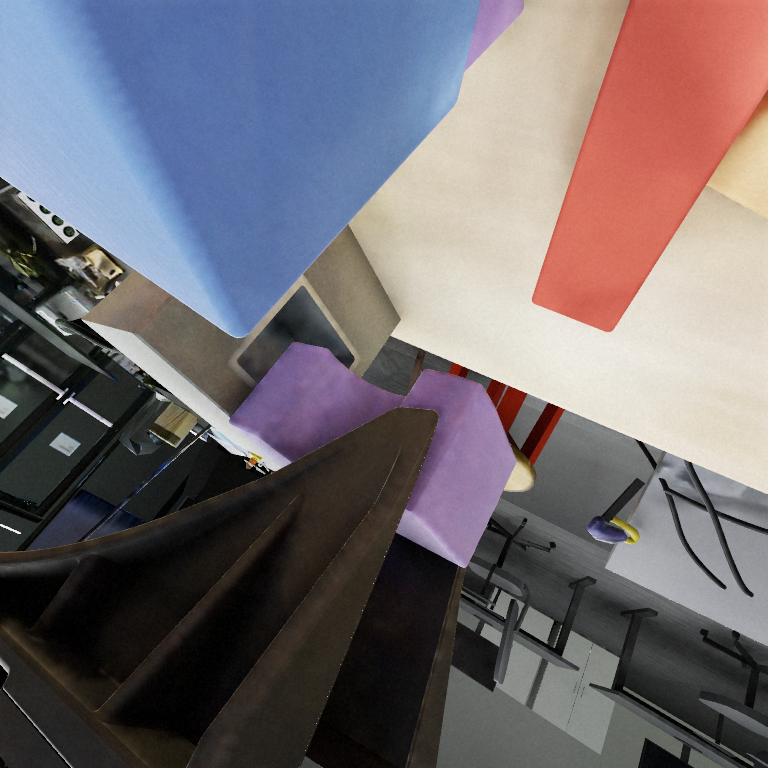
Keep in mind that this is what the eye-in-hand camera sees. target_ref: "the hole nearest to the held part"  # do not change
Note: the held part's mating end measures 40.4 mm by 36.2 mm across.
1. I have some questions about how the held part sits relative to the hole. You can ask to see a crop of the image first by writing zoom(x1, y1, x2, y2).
zoom(30, 170, 500, 640)
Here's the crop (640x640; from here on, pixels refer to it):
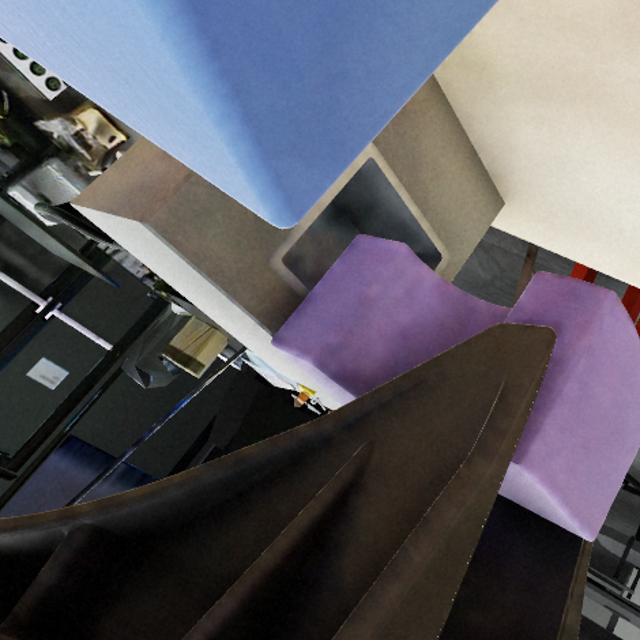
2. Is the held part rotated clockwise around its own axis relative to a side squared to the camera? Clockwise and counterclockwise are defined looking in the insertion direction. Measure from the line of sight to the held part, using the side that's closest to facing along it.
Yes
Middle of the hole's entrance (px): (372, 258)
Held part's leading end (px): (358, 329)
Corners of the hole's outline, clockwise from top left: (370, 154), (443, 257), (373, 355), (279, 260)
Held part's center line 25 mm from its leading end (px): (422, 353)
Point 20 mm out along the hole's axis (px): (422, 270)
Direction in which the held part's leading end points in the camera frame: [-0.76, -0.19, 0.63]
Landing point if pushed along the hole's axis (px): (351, 327)
